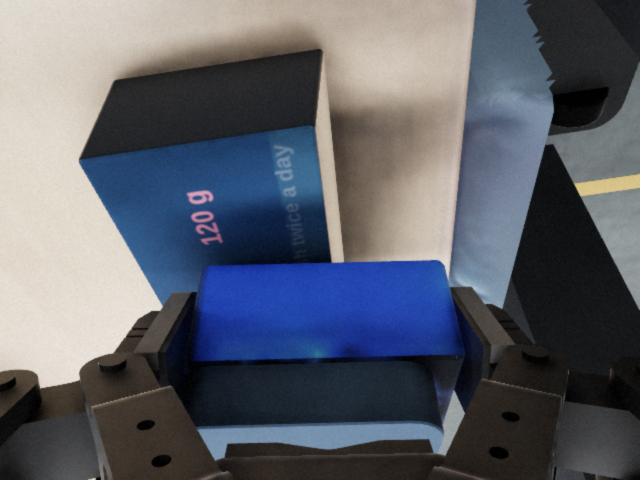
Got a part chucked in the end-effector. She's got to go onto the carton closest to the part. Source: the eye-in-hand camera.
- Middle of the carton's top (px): (260, 328)
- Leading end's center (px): (321, 331)
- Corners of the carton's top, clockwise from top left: (72, 157), (317, 124), (353, 414), (232, 429)
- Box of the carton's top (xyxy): [72, 124, 353, 429]
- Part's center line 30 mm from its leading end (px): (323, 425)
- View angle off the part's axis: 54.6 deg
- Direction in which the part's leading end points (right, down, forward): [-0.02, -0.71, 0.70]
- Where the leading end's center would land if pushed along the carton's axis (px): (318, 302)

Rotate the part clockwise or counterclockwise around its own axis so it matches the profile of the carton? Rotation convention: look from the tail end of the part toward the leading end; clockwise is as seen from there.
Counterclockwise

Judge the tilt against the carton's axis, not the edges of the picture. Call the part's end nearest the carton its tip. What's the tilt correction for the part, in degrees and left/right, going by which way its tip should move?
4.0° left

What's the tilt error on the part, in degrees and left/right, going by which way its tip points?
4.0° right

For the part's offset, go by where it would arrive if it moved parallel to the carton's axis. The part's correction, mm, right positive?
-19 mm

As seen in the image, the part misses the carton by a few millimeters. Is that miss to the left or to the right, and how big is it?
To the right, 19 mm

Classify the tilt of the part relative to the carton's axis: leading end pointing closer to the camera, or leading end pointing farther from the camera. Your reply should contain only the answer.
Farther

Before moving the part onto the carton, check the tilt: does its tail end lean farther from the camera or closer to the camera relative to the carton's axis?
Closer

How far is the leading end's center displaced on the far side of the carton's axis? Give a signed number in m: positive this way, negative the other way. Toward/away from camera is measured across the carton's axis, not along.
-0.013

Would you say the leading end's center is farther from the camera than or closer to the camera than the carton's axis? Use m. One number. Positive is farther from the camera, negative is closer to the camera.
-0.013
